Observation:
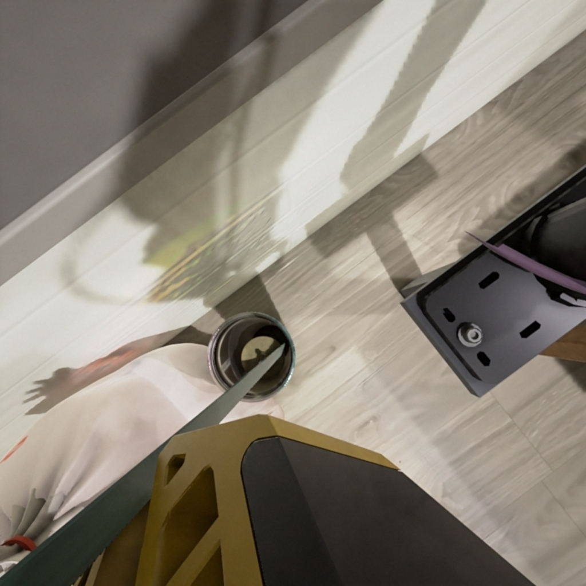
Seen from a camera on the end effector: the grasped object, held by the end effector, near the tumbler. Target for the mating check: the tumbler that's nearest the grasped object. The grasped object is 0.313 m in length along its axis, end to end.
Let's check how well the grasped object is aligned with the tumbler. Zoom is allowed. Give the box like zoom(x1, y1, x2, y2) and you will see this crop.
zoom(170, 160, 460, 450)
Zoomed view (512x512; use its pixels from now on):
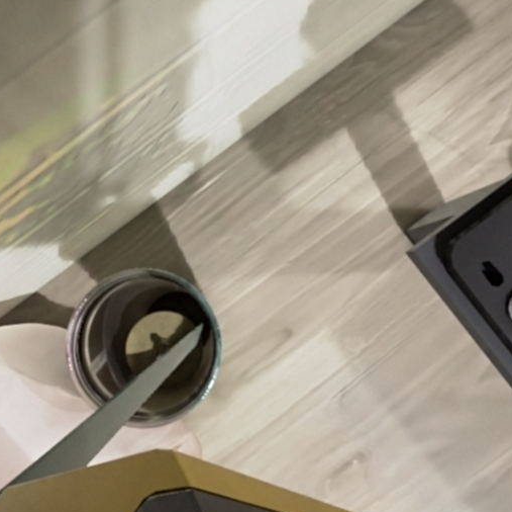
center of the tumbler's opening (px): (142, 347)
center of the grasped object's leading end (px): (200, 332)
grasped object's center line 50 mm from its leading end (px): (189, 342)
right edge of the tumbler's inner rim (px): (217, 348)
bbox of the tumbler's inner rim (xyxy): [68, 272, 217, 424]
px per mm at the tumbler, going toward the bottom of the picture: 1.7
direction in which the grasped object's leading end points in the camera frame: [0.07, 0.08, 0.99]
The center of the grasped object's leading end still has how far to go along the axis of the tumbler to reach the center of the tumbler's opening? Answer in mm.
Can't tell exactly from nearly end-on: about 0 to 14 mm. A look from the side would help.
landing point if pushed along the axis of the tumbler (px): (200, 331)
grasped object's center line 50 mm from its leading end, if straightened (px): (190, 341)
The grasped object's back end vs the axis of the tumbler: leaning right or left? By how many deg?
left, 1°
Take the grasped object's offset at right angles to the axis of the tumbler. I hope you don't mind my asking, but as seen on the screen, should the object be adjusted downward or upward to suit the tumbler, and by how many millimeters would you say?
Downward, 9.5 mm
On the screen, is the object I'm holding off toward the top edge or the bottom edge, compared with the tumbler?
top
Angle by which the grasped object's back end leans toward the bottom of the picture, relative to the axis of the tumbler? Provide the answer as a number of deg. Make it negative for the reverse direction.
0
